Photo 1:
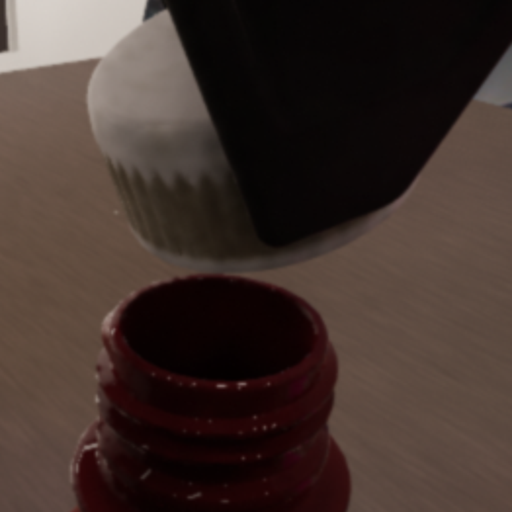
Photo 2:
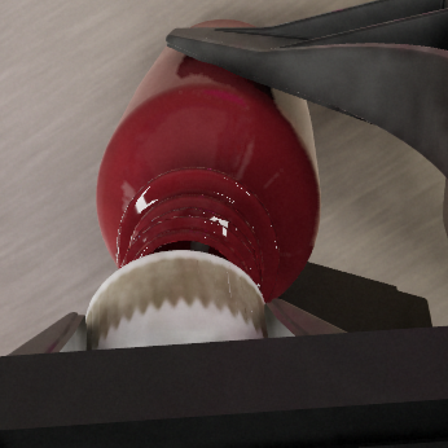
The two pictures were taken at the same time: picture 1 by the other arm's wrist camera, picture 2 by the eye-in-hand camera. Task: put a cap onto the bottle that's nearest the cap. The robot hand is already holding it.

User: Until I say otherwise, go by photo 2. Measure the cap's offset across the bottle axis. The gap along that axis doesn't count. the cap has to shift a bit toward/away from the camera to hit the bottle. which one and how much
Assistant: away, 4.3 mm

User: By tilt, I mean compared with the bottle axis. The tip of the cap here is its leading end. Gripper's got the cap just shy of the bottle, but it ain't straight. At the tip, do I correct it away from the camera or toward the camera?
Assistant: Away

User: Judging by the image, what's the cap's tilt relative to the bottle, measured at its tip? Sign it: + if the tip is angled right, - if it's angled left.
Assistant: -13°

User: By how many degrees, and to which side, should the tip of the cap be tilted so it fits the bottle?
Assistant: 13° to the right

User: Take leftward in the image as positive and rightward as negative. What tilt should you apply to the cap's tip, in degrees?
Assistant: -13°

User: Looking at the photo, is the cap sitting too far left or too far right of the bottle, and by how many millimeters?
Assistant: Too far left, 1.2 mm

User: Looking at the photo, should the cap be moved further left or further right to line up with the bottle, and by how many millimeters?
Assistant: Further right, 1.2 mm

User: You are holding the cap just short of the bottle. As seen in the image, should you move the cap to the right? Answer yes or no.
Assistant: Yes
